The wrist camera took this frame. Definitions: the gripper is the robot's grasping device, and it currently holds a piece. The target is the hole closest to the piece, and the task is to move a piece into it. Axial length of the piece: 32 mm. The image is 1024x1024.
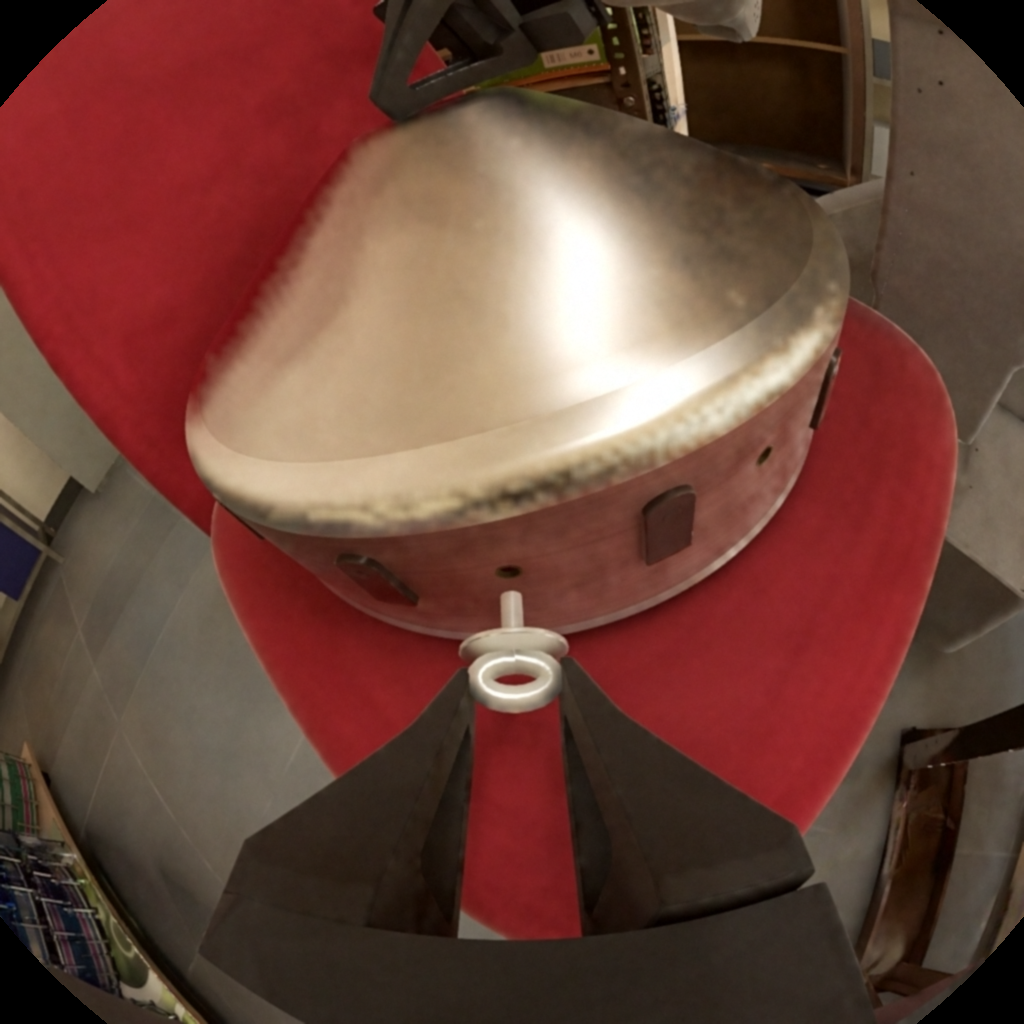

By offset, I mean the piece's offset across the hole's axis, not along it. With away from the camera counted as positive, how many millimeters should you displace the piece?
2.9 mm

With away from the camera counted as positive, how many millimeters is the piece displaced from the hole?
-2.9 mm

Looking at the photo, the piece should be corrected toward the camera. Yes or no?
No

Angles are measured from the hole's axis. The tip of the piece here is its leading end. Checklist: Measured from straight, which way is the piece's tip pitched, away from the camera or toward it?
The tip is pitched 6° away from the camera.

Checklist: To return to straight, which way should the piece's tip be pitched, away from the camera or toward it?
The tip should be pitched 6° toward the camera.

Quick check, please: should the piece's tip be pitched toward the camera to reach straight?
Yes
